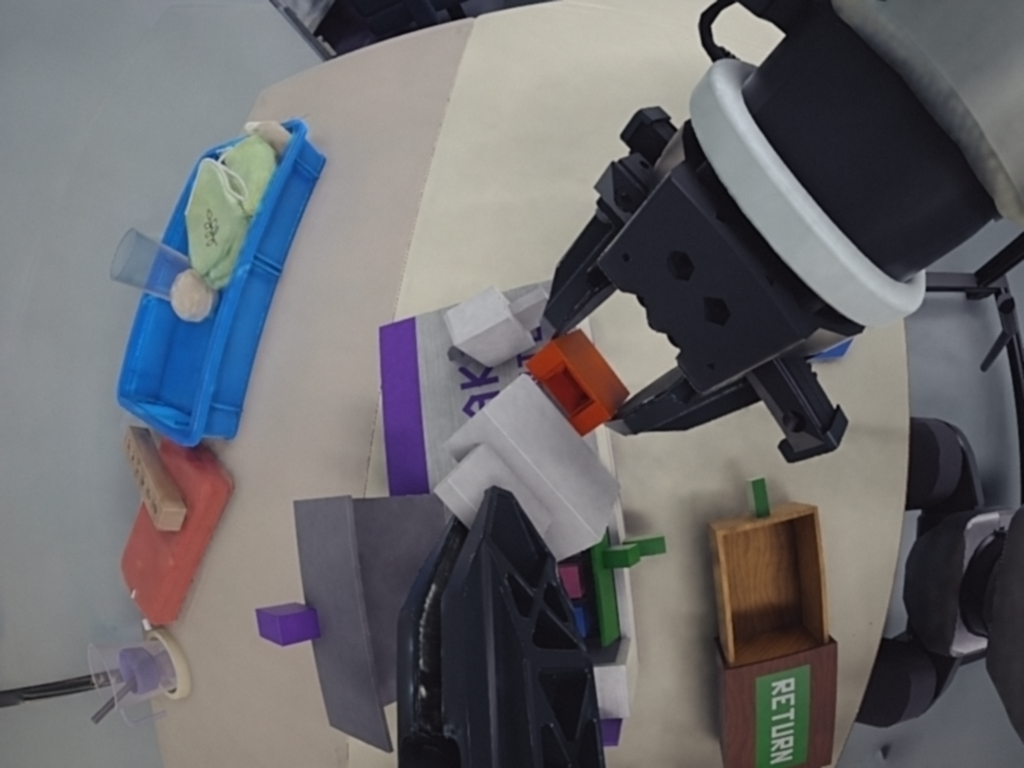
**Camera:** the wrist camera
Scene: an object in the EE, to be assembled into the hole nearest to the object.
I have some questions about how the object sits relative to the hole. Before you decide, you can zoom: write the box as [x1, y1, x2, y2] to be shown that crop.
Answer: [410, 300, 620, 510]
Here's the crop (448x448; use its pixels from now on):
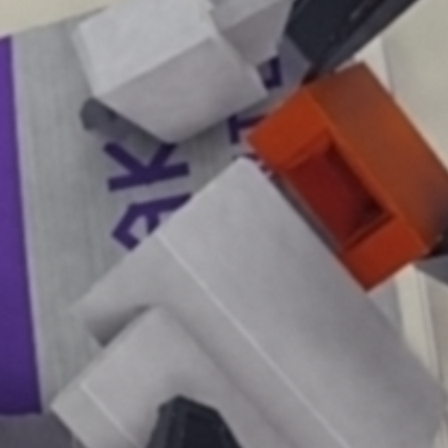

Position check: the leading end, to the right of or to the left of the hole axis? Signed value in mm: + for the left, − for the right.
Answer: 2.8

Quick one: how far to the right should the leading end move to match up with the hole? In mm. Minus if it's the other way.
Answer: 2.8

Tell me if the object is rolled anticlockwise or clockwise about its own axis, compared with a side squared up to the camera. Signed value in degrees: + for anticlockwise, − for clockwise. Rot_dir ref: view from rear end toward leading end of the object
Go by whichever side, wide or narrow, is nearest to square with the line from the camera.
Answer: -11

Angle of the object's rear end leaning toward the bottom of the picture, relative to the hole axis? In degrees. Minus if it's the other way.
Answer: 4

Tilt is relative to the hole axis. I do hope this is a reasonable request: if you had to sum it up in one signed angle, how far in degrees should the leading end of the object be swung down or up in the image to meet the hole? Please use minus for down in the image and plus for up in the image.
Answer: -4°

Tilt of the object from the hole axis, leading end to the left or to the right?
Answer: Left

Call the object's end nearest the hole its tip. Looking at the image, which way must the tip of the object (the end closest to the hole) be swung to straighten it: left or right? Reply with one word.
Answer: right

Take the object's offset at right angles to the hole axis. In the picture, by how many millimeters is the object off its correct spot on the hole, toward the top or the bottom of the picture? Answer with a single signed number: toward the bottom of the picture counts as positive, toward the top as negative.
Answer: +2.5 mm

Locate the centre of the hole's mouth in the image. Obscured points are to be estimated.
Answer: [334, 191]

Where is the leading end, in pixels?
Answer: [298, 219]

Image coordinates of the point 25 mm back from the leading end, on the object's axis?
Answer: [236, 294]

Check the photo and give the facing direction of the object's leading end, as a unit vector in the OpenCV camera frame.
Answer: [0.39, -0.36, 0.85]

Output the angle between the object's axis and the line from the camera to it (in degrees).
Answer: 30°

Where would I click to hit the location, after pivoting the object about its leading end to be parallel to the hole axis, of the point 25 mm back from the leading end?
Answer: [220, 279]

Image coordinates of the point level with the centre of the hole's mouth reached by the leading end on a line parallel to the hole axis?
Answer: [317, 204]
